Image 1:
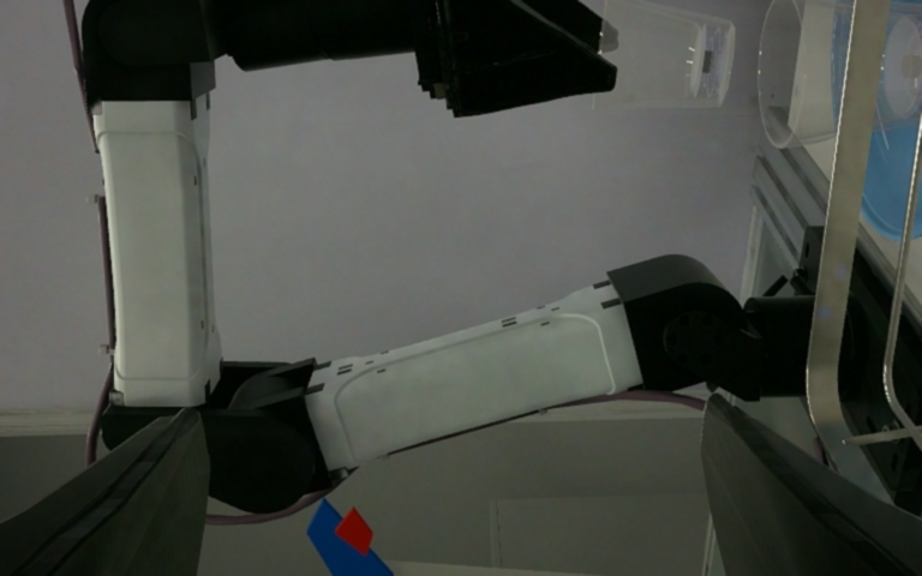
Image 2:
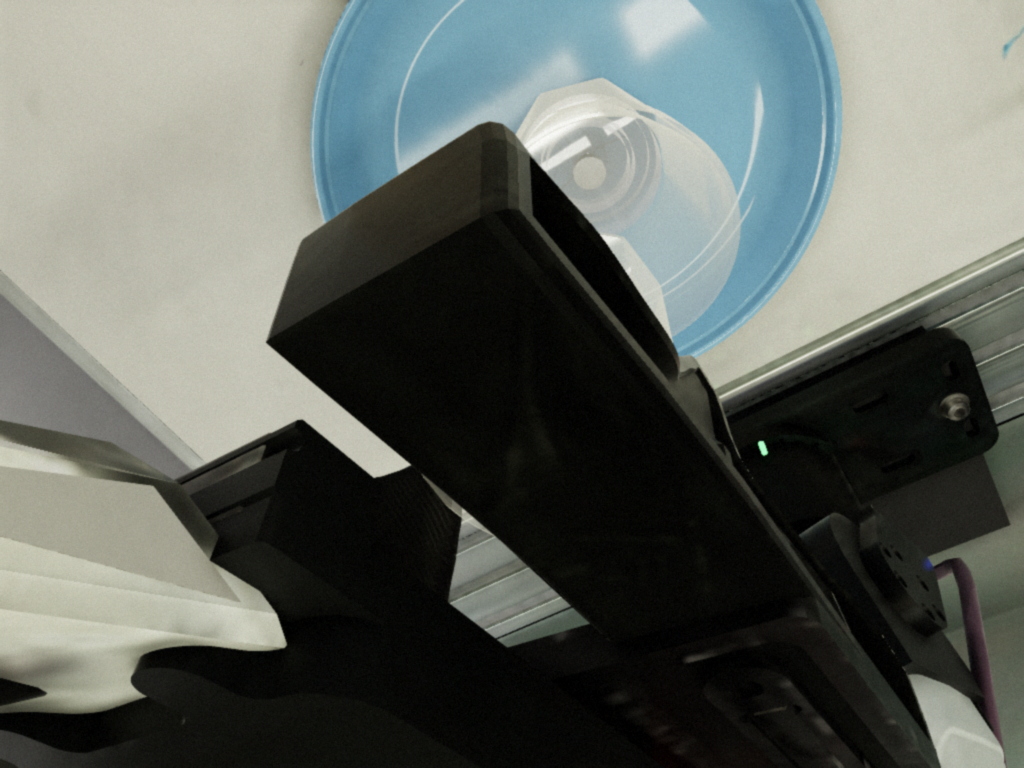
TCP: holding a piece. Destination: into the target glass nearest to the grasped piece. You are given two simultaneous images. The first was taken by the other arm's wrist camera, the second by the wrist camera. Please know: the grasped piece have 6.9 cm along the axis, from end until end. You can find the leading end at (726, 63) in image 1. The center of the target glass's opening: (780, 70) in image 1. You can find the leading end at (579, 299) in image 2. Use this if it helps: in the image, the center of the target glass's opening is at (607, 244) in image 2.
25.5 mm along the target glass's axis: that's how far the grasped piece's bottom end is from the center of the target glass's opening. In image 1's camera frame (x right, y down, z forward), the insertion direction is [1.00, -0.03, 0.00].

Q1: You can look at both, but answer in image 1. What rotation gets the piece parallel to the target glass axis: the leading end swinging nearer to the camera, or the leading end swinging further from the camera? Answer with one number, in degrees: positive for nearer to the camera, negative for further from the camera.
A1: -6.8

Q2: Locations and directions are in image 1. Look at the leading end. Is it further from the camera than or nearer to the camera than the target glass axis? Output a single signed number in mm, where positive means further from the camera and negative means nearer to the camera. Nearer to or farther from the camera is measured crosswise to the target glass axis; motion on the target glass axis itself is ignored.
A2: 10.9

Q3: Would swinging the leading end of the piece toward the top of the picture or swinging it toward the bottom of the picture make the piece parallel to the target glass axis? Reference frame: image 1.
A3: Up

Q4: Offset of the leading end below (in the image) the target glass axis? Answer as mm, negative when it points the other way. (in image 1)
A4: -4.6
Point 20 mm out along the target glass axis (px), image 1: (742, 72)
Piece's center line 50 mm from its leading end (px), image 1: (633, 54)
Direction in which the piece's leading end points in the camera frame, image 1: [0.99, 0.12, -0.09]
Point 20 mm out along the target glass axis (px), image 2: (614, 272)
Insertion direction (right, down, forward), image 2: [0.00, -0.55, 0.84]
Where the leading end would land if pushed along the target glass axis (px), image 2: (573, 261)
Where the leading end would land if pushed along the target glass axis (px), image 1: (774, 62)

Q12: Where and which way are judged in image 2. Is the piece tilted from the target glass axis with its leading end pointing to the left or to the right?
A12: Right

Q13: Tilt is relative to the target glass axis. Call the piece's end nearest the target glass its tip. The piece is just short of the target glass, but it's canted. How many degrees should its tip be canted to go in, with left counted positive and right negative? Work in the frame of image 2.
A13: +10.0°
